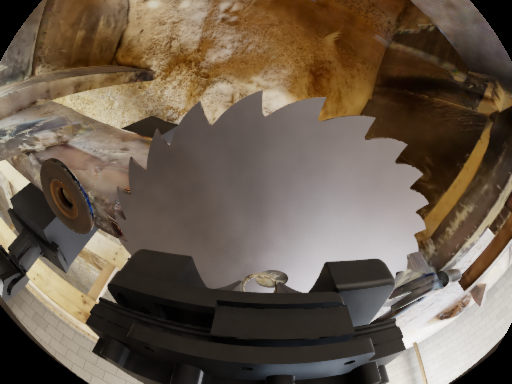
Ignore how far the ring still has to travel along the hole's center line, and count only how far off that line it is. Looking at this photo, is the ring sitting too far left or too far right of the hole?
It's sitting too far left.
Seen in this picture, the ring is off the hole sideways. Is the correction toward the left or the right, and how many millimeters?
Toward the right, 10.2 mm
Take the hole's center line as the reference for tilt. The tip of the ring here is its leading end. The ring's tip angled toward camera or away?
away
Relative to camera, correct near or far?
Far
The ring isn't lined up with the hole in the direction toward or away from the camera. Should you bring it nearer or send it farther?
Farther
